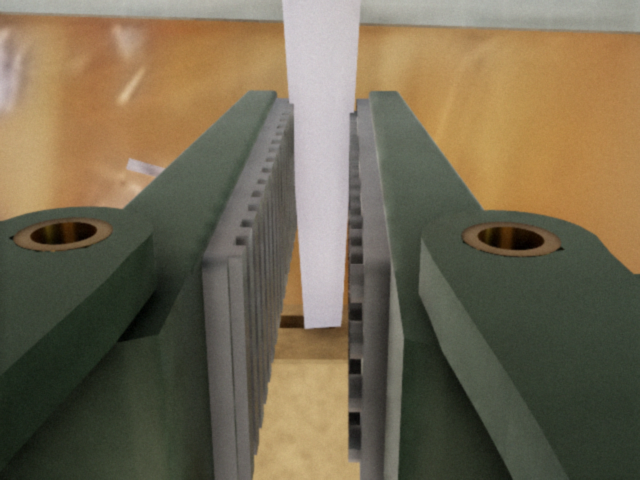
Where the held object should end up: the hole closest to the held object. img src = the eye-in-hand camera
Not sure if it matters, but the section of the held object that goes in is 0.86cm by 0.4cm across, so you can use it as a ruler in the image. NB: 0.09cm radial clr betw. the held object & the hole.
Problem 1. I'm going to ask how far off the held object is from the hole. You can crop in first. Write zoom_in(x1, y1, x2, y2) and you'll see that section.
zoom_in(240, 160, 440, 360)
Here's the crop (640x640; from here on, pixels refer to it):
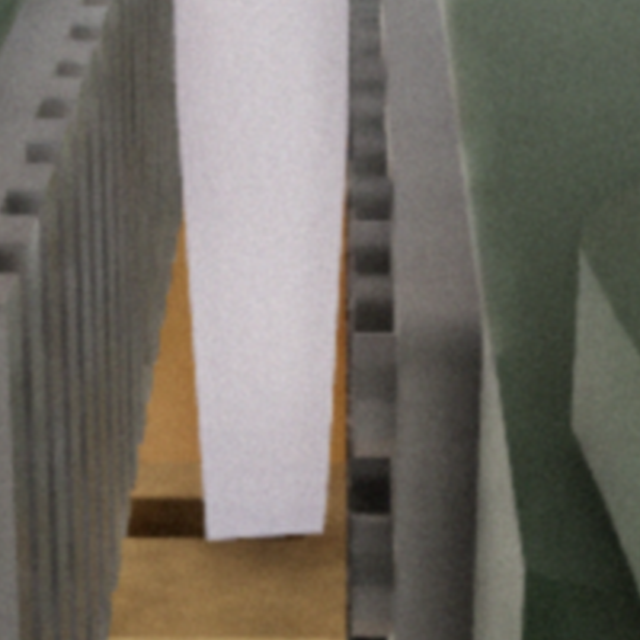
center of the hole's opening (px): [212, 518]
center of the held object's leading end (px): [266, 525]
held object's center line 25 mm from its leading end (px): [261, 82]
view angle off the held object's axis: 63°
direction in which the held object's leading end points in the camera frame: [0.01, 0.94, 0.35]
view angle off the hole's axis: 67°
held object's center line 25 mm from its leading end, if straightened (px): [260, 73]
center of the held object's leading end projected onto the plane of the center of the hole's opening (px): [266, 532]
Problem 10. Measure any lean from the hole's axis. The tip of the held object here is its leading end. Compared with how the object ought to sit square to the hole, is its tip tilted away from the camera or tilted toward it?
Away from the camera
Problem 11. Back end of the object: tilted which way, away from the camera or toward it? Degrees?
Toward the camera, 4°
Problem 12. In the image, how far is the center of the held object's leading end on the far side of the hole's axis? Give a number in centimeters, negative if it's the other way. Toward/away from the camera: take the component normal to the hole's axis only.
-0.22
